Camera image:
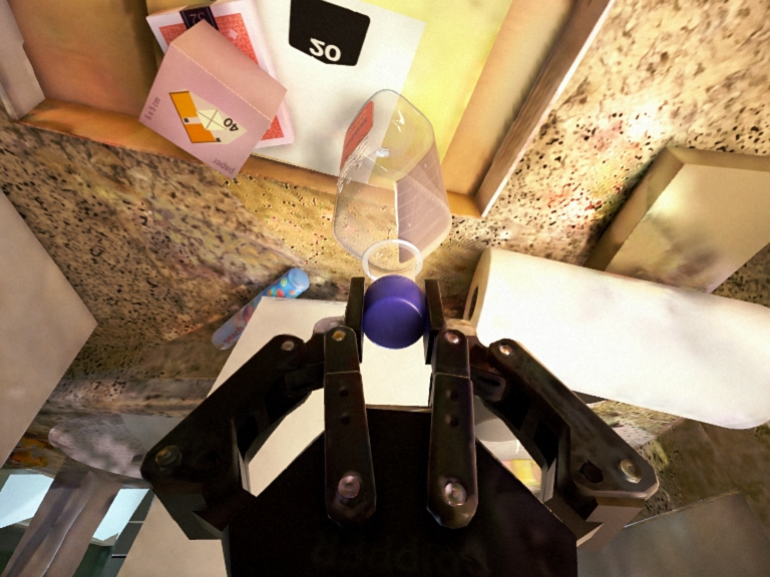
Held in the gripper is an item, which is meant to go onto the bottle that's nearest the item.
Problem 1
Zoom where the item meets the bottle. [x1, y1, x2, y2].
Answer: [320, 260, 440, 380]
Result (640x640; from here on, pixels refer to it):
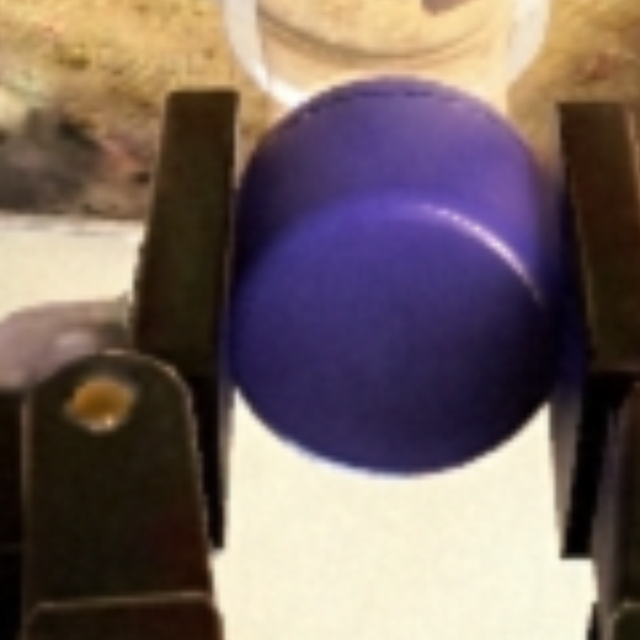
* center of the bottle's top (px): x=388, y=151
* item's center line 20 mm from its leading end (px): x=395, y=338
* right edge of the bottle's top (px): x=510, y=147
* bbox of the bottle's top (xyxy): [270, 67, 509, 227]
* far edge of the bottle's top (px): x=390, y=228
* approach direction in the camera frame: [-0.01, -0.75, 0.67]
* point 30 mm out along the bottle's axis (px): x=395, y=416
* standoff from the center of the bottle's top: 8 mm
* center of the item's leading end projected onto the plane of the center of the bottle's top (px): x=391, y=145
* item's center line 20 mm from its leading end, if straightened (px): x=398, y=394
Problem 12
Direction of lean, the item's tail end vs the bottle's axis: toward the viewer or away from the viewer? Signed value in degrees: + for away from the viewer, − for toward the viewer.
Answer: -19
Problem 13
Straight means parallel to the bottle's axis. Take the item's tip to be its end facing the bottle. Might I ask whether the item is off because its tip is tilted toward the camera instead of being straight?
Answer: No
